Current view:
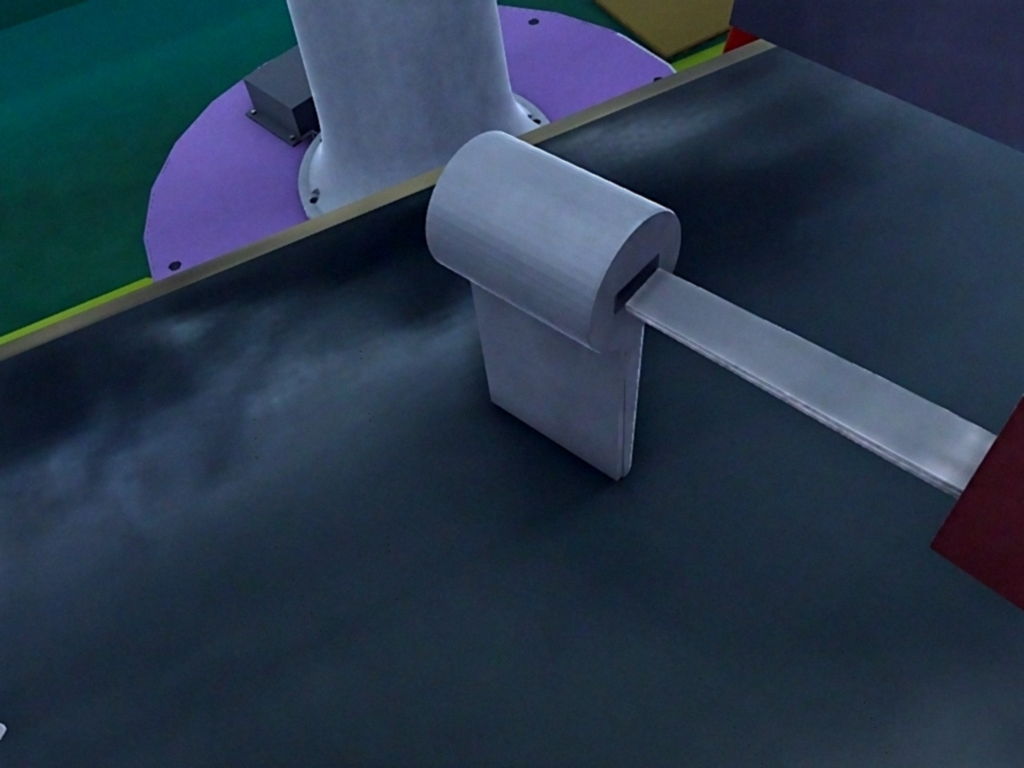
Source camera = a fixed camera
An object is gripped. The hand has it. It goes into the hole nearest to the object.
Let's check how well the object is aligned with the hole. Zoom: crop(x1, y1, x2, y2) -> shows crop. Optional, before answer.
crop(550, 170, 840, 460)
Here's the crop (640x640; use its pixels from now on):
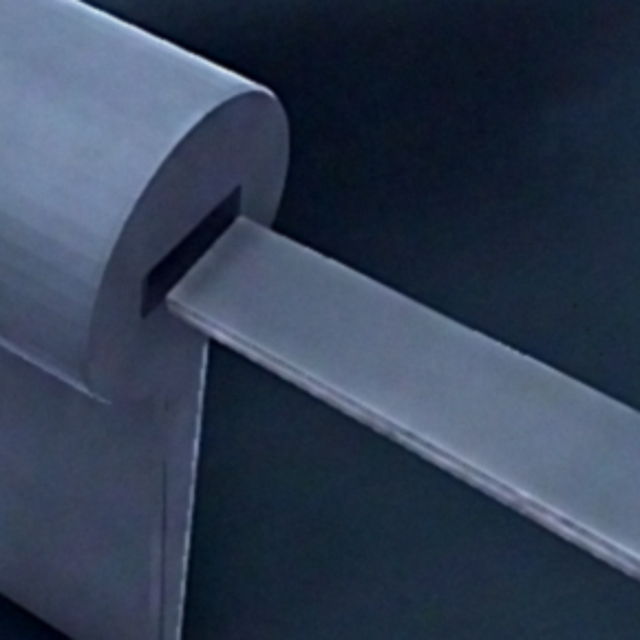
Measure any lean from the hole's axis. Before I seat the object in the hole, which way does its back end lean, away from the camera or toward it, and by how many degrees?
Toward the camera, by 5 degrees.
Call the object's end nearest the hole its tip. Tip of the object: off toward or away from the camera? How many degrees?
Away, 5°
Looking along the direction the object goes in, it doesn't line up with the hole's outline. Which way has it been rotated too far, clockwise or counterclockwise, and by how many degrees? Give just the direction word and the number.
counterclockwise 11
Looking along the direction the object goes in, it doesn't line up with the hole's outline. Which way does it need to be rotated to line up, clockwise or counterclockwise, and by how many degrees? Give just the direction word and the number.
clockwise 11
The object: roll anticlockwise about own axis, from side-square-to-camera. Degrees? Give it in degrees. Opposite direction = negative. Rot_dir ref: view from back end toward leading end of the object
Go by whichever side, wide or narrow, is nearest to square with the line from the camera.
-28
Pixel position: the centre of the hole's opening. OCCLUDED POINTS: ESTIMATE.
(191, 251)
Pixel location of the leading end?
(205, 263)
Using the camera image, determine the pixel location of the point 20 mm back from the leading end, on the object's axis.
(453, 397)
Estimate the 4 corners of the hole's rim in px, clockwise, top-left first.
(147, 274), (236, 188), (233, 229), (146, 314)
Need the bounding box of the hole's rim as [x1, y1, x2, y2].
[146, 188, 236, 314]
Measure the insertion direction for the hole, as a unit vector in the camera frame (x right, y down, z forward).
[-0.76, -0.47, 0.45]
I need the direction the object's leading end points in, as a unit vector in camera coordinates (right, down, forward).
[-0.71, -0.48, 0.52]
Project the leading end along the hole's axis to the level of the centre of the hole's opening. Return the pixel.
(187, 254)
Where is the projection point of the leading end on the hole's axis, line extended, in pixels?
(209, 260)
